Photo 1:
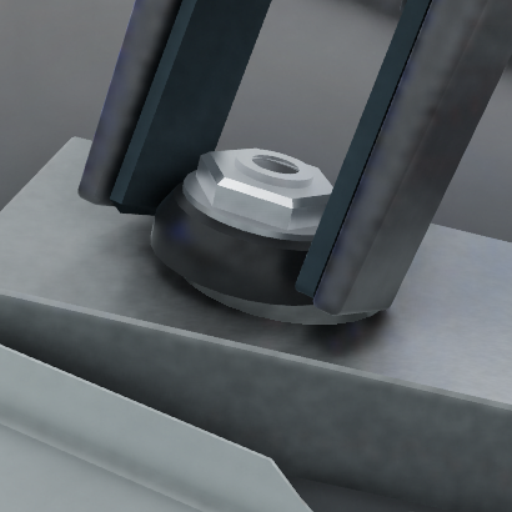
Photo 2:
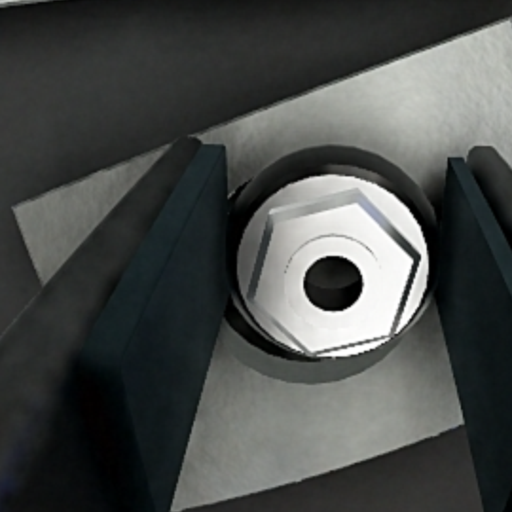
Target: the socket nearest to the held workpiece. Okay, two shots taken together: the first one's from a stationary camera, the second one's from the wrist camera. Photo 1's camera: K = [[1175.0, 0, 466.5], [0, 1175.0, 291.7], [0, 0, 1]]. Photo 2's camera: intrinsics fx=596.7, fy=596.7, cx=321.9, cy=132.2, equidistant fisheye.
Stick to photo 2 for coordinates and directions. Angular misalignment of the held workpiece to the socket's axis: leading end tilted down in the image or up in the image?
up
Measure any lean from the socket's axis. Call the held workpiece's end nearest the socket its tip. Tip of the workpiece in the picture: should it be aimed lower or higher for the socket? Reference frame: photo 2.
lower
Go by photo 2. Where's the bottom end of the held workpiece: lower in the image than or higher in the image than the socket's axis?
higher
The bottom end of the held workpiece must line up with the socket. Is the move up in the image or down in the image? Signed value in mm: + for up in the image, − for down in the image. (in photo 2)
-4.7
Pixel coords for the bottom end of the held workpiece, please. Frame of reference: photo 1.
(252, 258)
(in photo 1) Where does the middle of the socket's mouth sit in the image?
(283, 268)
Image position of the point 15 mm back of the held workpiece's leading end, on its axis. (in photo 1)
(275, 164)
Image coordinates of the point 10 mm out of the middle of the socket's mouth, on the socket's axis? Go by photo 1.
(296, 209)
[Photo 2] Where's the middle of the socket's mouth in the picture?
(309, 279)
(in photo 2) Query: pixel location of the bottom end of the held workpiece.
(332, 249)
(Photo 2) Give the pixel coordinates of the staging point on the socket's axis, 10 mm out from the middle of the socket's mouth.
(308, 298)
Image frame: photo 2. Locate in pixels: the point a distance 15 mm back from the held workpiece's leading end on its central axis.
(333, 284)
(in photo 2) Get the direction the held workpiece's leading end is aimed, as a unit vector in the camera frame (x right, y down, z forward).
[0.00, -0.07, 1.00]
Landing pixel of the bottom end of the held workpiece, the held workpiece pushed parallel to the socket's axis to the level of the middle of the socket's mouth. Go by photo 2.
(331, 247)
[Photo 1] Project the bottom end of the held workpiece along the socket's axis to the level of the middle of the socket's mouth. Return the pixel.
(249, 270)
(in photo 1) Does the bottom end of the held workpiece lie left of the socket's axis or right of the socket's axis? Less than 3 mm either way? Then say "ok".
left
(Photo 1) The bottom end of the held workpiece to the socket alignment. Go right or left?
right
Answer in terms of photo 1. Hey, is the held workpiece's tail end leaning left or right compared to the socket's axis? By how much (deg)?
right, 2°
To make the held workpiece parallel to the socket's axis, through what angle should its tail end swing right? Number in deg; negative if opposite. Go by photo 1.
-2
